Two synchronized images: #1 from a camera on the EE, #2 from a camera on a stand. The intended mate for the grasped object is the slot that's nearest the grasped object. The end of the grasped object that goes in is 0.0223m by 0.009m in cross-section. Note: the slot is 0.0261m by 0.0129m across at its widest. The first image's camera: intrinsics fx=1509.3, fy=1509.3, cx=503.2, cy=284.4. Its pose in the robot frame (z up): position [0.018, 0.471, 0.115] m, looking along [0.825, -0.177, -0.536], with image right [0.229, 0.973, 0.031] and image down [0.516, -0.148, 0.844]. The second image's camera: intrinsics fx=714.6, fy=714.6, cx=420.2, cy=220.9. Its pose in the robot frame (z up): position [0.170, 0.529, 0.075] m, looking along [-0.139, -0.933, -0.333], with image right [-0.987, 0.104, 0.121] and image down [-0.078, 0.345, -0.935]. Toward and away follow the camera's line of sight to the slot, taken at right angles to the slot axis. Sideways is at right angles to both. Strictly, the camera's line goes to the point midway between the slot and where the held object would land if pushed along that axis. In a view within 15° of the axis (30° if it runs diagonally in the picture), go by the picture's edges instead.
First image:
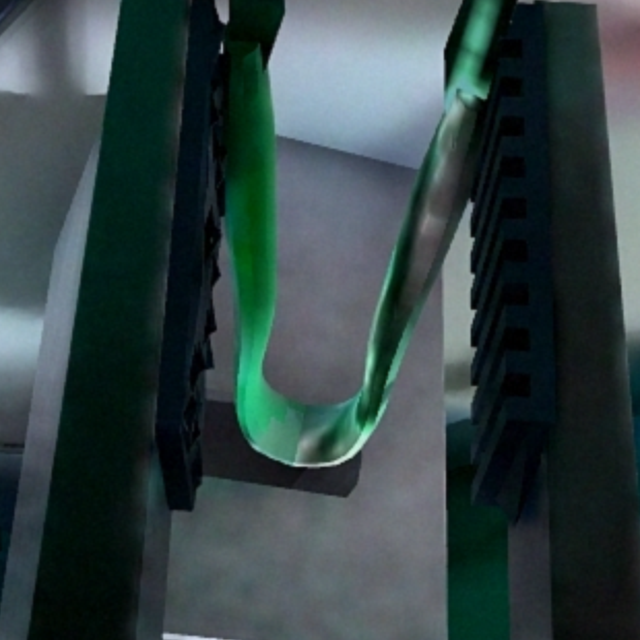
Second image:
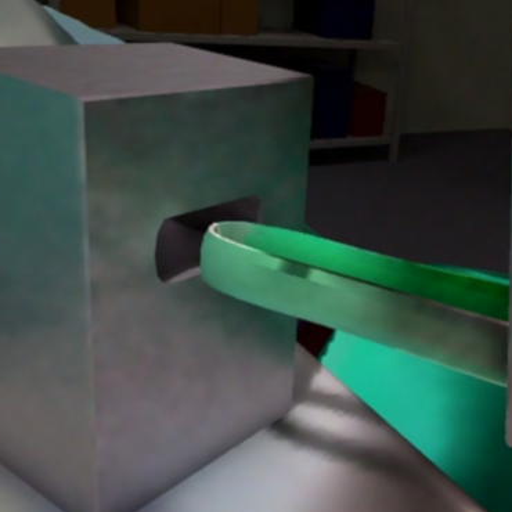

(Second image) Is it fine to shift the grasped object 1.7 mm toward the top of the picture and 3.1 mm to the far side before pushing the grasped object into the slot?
Not yet. Swing the grasped object's tail end 6° toward the bottom of the picture and 13° to the near side, pivoting on its leading end. Roll it 8° counterclockwise, as seen from its tail end. Then make that move, and guide it straight in.
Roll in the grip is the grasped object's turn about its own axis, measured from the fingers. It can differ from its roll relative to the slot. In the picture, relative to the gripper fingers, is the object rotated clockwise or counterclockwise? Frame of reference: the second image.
It's rotated clockwise.
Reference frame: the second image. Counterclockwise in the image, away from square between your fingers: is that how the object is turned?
No
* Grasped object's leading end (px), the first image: [301, 440]
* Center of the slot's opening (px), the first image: [270, 441]
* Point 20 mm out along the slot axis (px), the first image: [319, 374]
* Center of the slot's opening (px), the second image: [212, 238]
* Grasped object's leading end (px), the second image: [206, 245]
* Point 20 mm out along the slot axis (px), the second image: [294, 270]
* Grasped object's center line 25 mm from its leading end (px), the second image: [332, 281]
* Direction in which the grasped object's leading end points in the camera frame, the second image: [-0.94, -0.24, 0.24]
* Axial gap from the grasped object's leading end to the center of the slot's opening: 2.3 mm
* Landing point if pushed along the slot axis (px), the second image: [197, 242]
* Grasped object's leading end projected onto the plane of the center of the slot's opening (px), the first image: [296, 447]
